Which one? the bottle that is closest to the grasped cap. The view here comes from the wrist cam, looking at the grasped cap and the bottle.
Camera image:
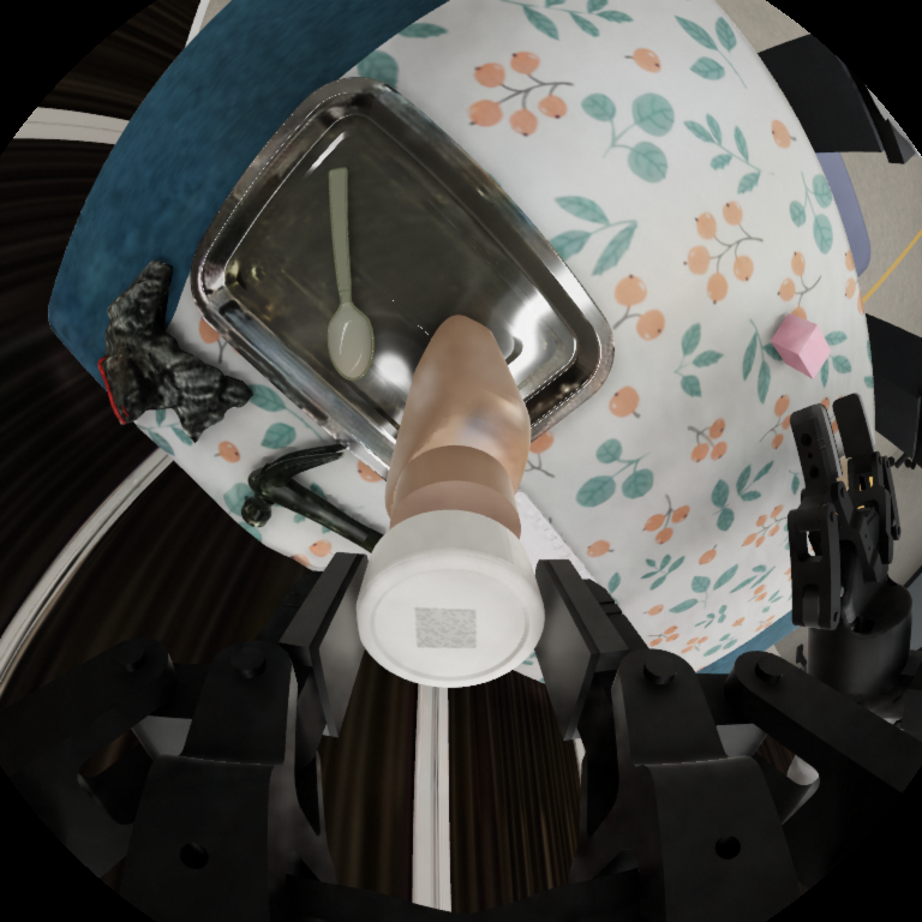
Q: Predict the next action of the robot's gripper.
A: Swing the grasped cap's rear end 13° away from the camera, pivoting on its leading end. Move the grasped cap 1.7 mm right and 1.5 mm towards the camera. Then push it straight on.
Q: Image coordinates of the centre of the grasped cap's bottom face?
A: (449, 583)
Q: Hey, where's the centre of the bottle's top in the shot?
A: (455, 535)
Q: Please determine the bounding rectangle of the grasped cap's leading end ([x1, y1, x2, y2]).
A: [367, 509, 531, 640]
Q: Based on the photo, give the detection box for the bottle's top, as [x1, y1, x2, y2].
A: [389, 481, 521, 578]
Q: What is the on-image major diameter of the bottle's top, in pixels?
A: 132
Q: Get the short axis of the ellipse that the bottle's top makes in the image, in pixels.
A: 97
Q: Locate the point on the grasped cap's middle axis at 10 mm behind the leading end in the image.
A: (449, 609)
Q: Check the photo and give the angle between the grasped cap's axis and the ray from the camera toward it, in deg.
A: 37
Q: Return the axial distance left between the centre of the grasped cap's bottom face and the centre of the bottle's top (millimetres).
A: 15.9
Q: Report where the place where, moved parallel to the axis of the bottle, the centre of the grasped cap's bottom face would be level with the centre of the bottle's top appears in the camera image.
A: (449, 539)
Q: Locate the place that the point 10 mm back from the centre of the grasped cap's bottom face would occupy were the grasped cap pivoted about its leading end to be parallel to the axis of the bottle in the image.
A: (449, 615)
